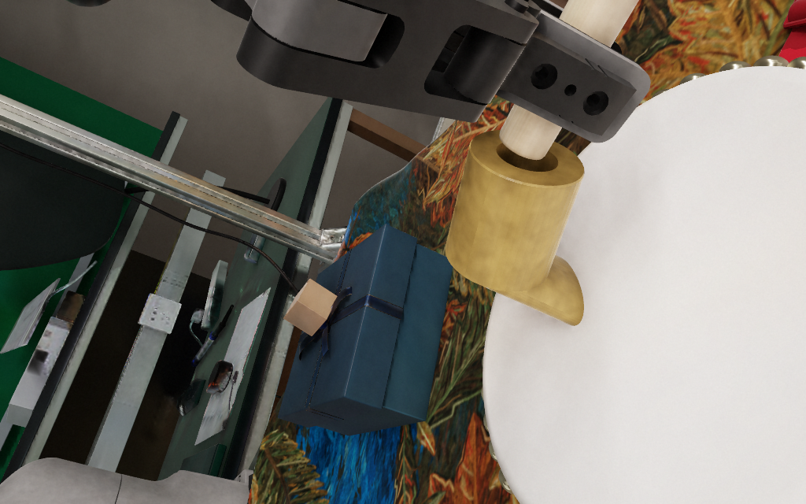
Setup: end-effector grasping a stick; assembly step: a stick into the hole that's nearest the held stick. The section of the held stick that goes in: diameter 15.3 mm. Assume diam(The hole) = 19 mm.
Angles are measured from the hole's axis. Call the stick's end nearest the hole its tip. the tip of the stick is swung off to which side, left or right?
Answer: left
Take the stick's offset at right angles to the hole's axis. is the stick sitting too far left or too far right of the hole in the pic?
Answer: too far left
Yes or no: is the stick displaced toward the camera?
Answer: Yes
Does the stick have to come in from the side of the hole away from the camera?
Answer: No
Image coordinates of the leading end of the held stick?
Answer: [520, 147]
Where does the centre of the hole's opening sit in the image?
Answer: [527, 155]
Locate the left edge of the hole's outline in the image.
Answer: [496, 147]
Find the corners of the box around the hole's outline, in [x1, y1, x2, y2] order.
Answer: [496, 141, 558, 171]
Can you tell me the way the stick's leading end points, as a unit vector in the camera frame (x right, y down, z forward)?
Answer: [-0.37, 0.75, 0.54]
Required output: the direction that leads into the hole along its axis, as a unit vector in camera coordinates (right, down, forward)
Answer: [-0.15, 0.80, 0.58]
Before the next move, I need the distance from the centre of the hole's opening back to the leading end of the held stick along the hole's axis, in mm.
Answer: 3.5 mm
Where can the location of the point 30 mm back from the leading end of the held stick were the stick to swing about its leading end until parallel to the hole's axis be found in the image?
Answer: [549, 46]
